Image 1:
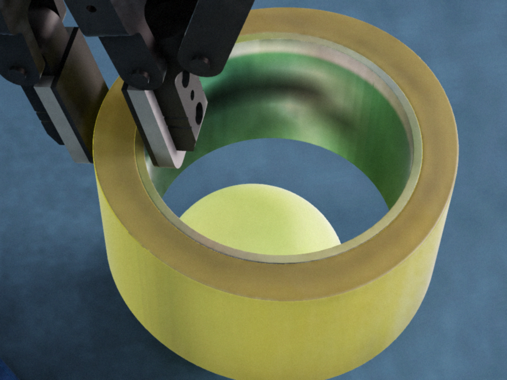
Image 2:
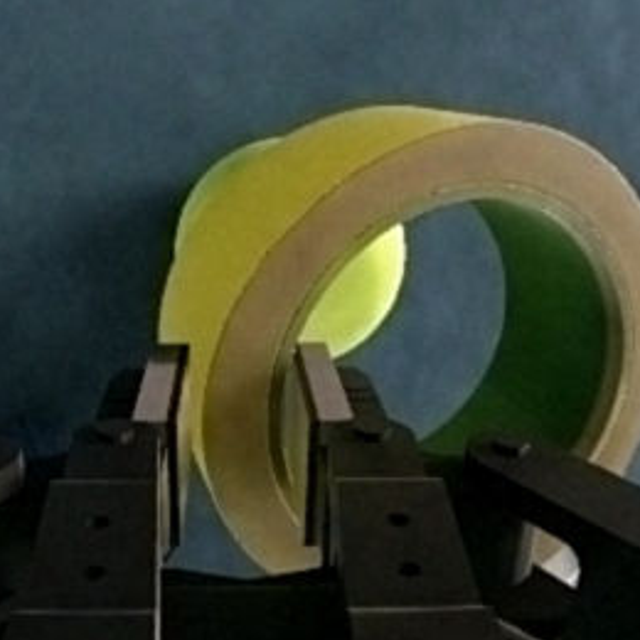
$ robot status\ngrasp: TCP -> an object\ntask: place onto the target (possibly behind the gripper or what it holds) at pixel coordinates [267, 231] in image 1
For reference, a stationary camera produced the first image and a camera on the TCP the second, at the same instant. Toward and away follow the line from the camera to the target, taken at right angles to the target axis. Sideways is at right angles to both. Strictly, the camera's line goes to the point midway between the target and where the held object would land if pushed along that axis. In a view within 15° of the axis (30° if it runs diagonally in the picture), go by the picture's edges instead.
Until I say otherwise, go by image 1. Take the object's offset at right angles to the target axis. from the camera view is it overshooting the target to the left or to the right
to the right
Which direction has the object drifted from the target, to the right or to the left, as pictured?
It has drifted to the right.
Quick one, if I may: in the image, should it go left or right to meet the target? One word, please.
left
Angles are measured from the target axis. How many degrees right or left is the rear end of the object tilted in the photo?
8.2° left.
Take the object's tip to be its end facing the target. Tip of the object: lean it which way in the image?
Left
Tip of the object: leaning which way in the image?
Right
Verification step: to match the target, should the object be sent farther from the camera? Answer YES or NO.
YES
